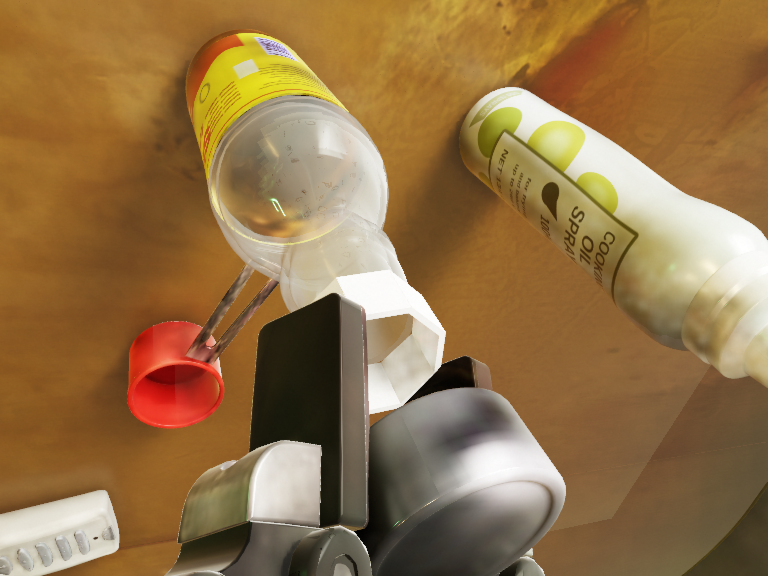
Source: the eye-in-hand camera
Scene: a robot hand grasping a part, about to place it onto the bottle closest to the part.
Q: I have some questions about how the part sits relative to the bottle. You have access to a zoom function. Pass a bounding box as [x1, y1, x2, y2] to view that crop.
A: [210, 136, 650, 576]
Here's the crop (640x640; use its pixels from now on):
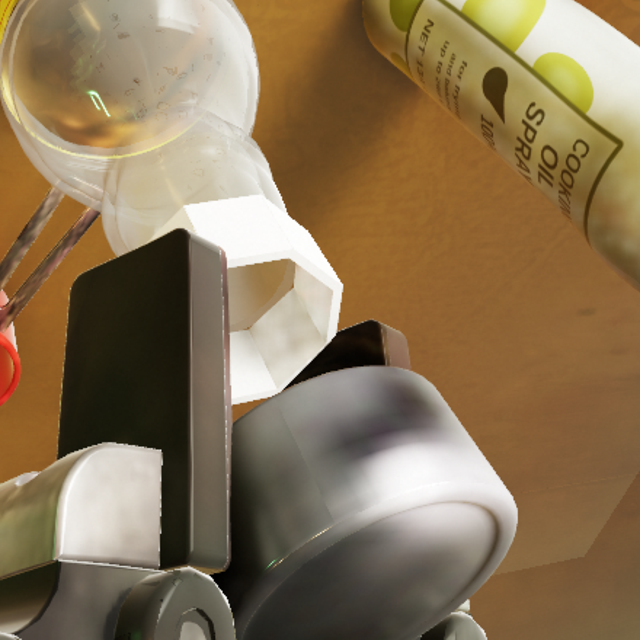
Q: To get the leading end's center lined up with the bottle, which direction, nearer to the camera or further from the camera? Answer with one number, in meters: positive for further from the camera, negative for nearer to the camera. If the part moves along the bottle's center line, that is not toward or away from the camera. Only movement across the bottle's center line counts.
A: 0.0002
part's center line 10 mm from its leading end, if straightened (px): [343, 536]
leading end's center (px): [310, 466]
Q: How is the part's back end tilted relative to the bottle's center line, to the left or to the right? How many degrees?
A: 1 degree right
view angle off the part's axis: 60 degrees
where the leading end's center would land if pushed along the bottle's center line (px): [247, 333]
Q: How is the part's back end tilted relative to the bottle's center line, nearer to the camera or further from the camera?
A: further
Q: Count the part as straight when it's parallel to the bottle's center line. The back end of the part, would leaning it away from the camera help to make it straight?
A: No
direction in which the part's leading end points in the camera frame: [-0.36, -0.59, 0.72]
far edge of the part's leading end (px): [339, 528]
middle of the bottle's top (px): [247, 334]
